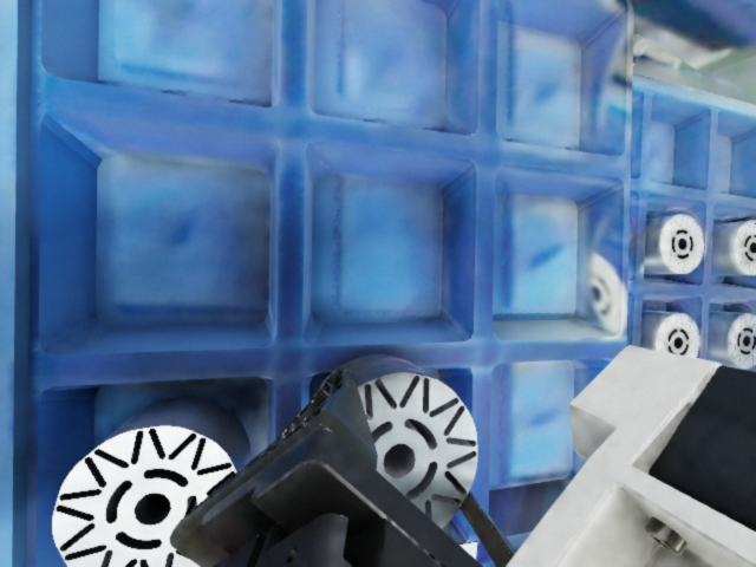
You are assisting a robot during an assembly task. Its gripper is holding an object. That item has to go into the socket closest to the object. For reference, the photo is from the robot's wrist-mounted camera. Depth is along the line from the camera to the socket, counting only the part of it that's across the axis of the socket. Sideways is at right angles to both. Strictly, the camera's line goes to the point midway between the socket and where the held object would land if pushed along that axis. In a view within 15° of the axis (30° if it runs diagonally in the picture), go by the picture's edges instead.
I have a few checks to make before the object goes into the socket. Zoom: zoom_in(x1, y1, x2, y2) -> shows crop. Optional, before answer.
zoom_in(220, 117, 670, 567)
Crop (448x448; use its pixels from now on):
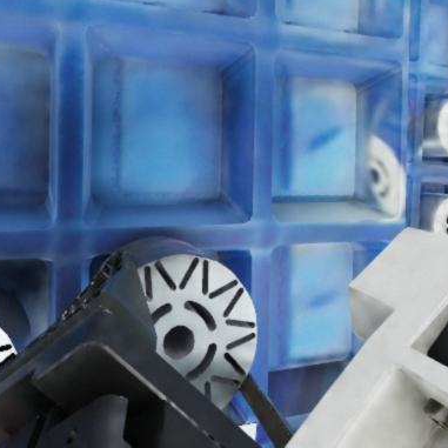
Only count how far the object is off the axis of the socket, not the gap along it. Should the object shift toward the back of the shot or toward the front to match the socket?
Toward the back
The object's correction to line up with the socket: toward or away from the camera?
Away
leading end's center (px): [155, 305]
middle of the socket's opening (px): [170, 345]
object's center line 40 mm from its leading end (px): [178, 341]
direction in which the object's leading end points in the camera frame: [-0.25, 0.01, 0.97]
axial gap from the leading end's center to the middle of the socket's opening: 4.8 mm
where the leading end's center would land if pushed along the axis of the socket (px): [153, 301]
